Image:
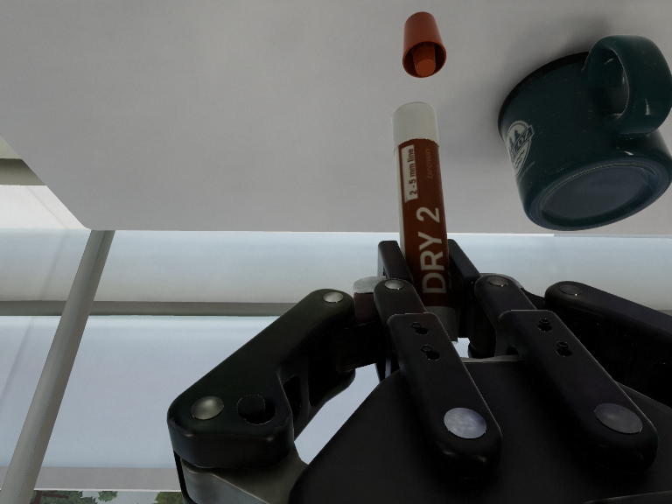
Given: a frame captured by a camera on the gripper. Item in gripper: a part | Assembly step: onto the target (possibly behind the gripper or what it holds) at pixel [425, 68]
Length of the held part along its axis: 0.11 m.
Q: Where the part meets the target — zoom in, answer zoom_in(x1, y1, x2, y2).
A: zoom_in(330, 30, 480, 180)
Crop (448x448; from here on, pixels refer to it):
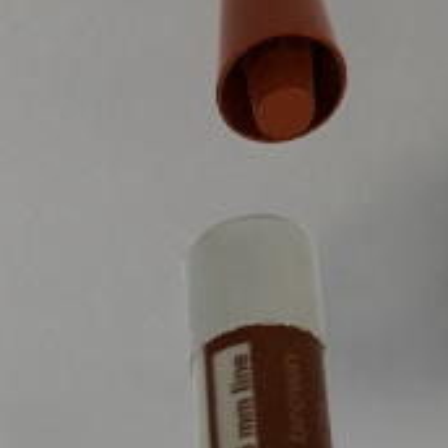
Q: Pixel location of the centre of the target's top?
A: (284, 114)
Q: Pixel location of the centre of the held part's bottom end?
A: (248, 254)
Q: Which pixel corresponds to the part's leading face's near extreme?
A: (241, 212)
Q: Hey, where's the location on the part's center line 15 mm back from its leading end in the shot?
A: (256, 350)
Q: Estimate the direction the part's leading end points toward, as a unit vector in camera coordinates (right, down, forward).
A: [-0.01, -0.94, 0.34]
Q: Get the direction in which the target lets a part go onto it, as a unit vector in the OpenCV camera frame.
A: [0.01, -0.87, 0.49]
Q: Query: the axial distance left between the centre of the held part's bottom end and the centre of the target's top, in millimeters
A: 26
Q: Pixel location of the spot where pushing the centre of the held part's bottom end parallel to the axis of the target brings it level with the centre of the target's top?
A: (234, 126)
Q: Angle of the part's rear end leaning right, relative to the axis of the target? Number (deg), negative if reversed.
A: -1
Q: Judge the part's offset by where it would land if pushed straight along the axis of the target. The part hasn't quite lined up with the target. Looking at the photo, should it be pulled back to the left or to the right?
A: It should be pulled back to the right.
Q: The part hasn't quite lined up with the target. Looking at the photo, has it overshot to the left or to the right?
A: It has overshot to the left.
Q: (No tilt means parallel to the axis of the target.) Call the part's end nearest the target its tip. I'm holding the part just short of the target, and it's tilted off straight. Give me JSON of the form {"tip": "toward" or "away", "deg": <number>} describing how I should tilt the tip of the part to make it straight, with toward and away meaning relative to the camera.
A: {"tip": "away", "deg": 10}
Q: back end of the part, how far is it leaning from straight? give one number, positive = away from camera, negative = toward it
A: +10°
